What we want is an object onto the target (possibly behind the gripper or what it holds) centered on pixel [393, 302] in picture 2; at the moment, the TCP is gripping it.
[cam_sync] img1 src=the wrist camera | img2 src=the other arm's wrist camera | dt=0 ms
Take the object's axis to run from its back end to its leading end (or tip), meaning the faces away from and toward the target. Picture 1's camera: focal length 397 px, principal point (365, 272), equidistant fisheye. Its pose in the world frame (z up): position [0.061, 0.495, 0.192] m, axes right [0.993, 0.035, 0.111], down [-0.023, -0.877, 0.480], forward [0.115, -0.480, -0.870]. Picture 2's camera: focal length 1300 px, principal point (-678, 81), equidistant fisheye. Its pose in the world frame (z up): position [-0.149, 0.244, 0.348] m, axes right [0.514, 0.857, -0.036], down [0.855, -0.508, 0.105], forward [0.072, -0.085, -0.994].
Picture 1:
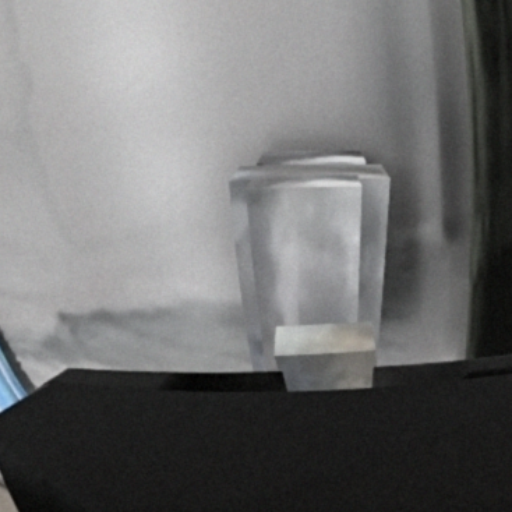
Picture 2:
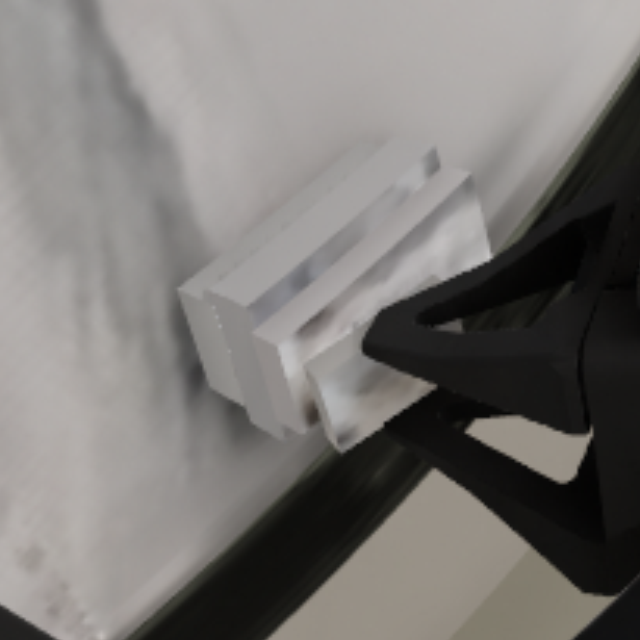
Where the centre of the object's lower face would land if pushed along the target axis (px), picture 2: (364, 349)
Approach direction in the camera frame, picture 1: [-0.11, -0.48, 0.87]

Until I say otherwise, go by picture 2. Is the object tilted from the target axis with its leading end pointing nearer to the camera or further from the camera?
Further
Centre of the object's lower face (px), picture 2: (381, 357)
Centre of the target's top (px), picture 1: (308, 319)
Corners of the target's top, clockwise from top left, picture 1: (244, 188), (362, 185), (355, 408), (272, 410)

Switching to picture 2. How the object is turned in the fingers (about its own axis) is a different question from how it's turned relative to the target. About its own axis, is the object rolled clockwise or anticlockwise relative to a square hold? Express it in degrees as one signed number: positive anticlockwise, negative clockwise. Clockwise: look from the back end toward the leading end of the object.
1

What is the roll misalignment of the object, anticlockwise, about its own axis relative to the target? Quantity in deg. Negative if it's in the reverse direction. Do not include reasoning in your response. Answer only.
3
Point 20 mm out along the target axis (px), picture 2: (443, 322)
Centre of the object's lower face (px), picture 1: (329, 369)

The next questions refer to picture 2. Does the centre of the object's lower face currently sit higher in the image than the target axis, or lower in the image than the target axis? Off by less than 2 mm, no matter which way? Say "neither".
Lower

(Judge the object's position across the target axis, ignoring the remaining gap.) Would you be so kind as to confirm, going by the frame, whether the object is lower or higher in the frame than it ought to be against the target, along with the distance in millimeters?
Lower, 13.8 mm
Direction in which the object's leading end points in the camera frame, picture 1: [-0.09, -0.69, 0.72]
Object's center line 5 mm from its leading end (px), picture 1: (329, 383)
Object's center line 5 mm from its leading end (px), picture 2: (390, 365)
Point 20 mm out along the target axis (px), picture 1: (307, 365)

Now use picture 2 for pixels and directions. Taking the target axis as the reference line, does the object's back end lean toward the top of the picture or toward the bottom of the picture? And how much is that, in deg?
Down, 11 degrees

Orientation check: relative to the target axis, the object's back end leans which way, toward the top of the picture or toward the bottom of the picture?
Down
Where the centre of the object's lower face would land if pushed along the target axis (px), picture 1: (328, 353)

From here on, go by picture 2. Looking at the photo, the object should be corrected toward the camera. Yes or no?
No

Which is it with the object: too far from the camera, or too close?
Too close to the camera, 4.4 mm.

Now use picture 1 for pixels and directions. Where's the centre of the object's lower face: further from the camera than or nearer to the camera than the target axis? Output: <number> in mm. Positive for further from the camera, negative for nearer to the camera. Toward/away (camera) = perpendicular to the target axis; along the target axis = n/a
13.3

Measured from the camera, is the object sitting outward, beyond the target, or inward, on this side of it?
Outward
